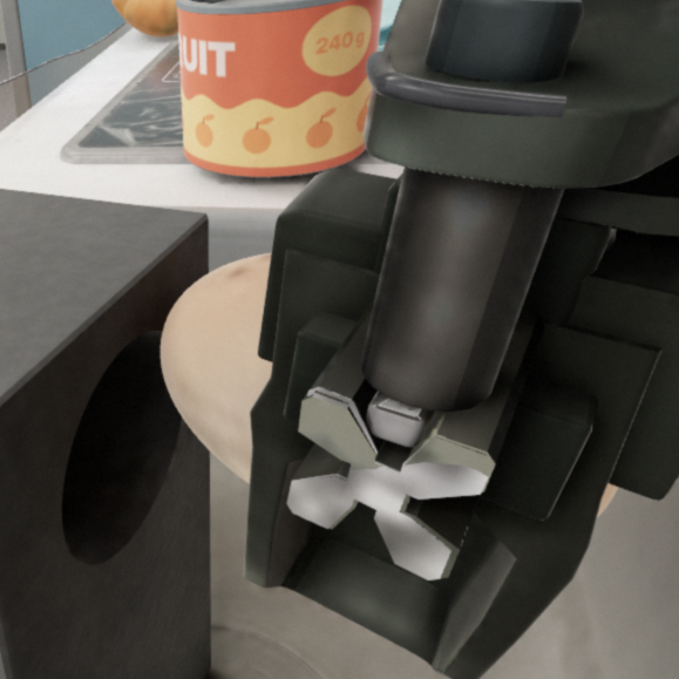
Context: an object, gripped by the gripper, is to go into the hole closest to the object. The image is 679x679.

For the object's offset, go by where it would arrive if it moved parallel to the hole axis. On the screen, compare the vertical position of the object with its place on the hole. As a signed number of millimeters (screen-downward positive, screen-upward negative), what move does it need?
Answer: +20 mm
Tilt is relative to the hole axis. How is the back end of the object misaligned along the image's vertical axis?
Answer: Tilted down
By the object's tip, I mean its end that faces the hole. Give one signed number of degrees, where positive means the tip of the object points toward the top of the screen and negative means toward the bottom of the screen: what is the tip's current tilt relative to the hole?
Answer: 8
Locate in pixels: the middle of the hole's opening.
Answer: [130, 446]
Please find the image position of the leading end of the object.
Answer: [173, 320]
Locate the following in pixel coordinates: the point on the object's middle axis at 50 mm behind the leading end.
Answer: [559, 466]
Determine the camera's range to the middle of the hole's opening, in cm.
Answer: 11.5 cm
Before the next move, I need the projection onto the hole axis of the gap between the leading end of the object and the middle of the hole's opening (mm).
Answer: 1 mm
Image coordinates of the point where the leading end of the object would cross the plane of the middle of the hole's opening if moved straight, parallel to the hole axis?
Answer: [166, 319]
